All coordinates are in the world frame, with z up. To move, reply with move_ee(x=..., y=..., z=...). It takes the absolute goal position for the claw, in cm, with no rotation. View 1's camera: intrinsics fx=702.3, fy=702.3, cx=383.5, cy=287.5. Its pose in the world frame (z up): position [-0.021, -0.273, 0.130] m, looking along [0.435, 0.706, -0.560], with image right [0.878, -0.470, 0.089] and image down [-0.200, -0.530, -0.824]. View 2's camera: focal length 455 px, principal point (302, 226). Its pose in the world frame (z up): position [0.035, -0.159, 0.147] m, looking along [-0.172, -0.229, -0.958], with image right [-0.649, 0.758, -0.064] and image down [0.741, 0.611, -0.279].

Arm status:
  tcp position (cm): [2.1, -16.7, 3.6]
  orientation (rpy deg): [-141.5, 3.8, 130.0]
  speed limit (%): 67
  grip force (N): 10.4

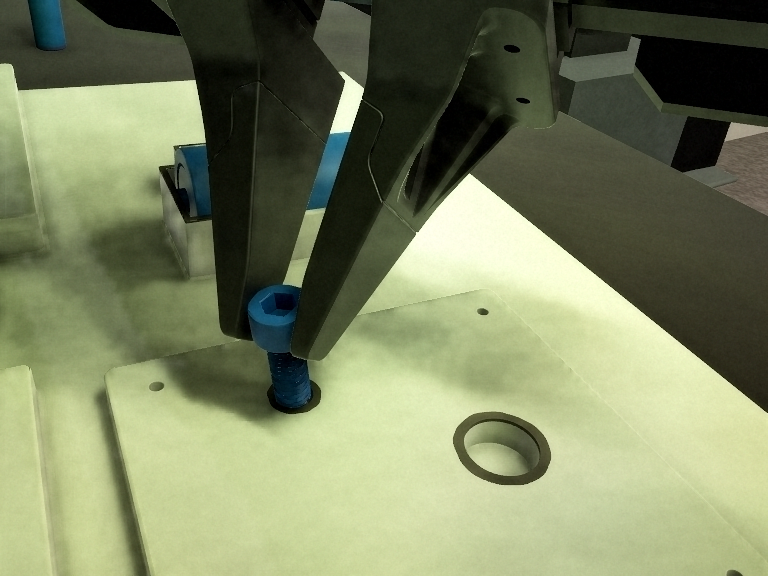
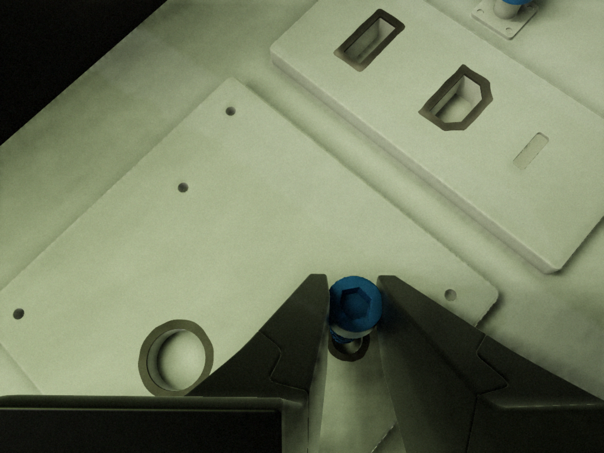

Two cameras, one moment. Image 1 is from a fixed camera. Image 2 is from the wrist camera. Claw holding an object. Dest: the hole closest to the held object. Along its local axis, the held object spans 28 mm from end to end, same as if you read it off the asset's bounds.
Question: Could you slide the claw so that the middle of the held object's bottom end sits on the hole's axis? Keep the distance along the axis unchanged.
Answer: move_ee(x=2.2, y=-16.5, z=3.6)
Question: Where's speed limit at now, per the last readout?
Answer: 67%
